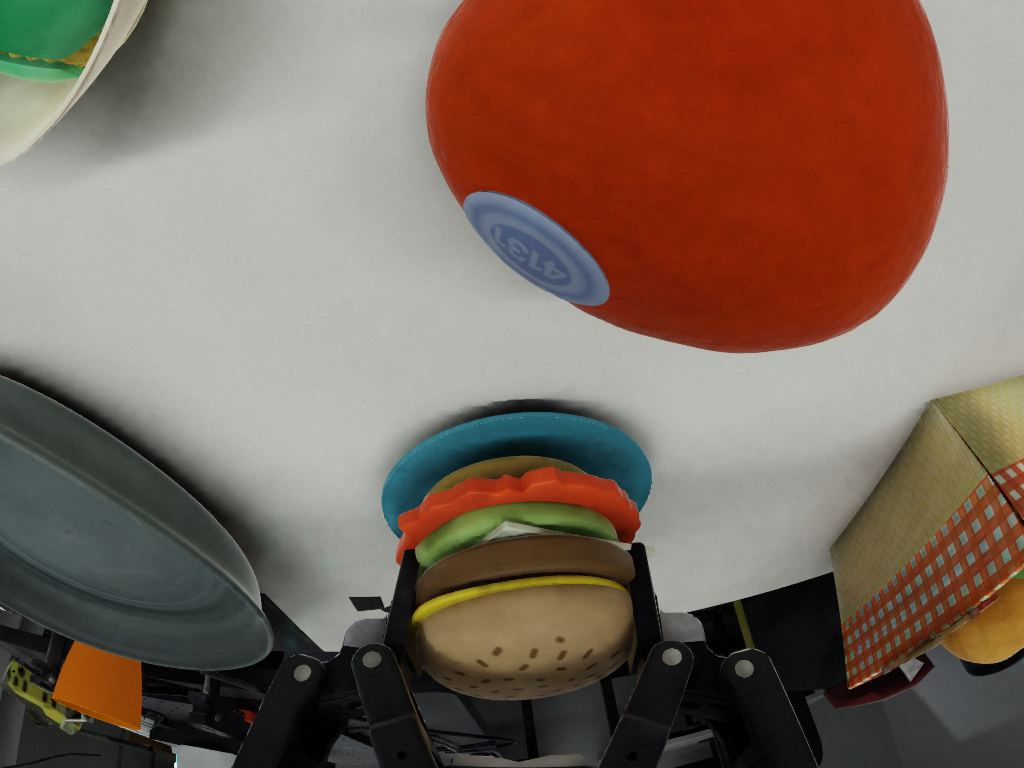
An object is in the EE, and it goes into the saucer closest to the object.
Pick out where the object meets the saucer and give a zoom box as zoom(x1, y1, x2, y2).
zoom(160, 208, 720, 768)
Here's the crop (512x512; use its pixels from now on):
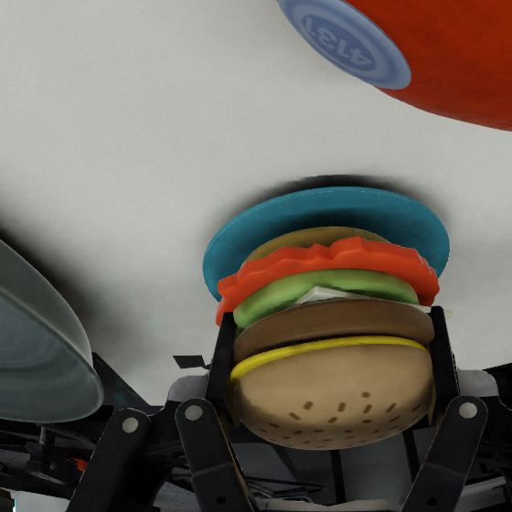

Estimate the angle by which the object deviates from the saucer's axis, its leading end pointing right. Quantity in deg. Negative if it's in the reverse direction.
0.2

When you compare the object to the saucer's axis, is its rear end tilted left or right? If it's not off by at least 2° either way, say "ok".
ok

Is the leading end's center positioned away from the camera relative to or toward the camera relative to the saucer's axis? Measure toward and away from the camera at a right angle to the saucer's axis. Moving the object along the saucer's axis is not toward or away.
toward

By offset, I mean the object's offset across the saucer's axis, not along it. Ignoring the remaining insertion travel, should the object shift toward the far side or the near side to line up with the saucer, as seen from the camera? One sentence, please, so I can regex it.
It should shift toward the far side.
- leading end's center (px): (320, 271)
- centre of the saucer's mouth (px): (330, 274)
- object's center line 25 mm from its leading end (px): (327, 330)
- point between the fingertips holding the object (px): (333, 314)
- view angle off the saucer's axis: 57.2°
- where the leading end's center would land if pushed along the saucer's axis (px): (319, 264)
